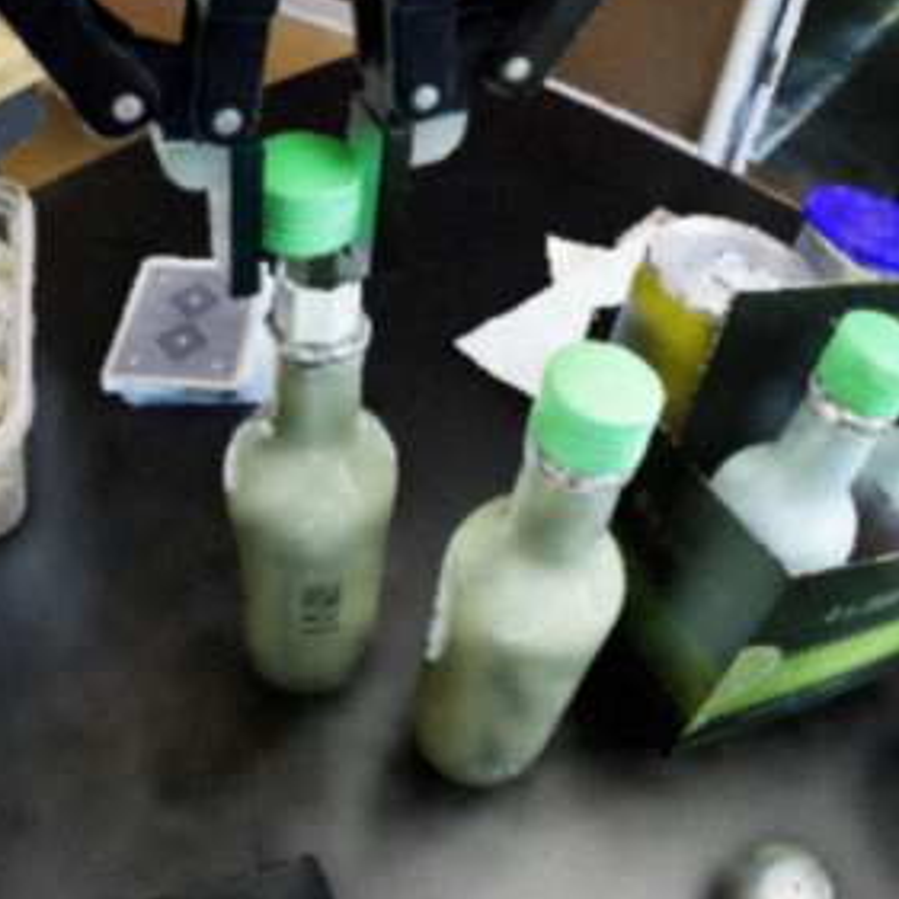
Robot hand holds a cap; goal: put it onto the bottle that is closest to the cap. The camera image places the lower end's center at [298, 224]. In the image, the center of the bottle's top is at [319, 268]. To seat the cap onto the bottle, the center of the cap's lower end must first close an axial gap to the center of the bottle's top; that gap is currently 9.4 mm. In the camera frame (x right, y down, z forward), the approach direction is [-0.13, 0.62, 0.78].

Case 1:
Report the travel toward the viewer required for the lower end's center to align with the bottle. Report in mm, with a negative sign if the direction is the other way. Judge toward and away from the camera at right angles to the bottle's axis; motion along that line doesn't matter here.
3.3
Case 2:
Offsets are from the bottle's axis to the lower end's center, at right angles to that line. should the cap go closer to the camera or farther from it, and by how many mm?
closer to the camera, 3.3 mm
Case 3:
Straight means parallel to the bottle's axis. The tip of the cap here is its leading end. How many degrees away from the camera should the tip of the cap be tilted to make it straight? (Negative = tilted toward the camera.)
-5°
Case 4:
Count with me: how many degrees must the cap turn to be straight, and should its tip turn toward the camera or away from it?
5 degrees, toward the camera.
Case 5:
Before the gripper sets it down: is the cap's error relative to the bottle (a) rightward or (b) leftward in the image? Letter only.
b
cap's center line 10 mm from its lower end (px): [301, 188]
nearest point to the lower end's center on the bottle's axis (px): [321, 233]
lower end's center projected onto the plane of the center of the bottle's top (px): [297, 259]
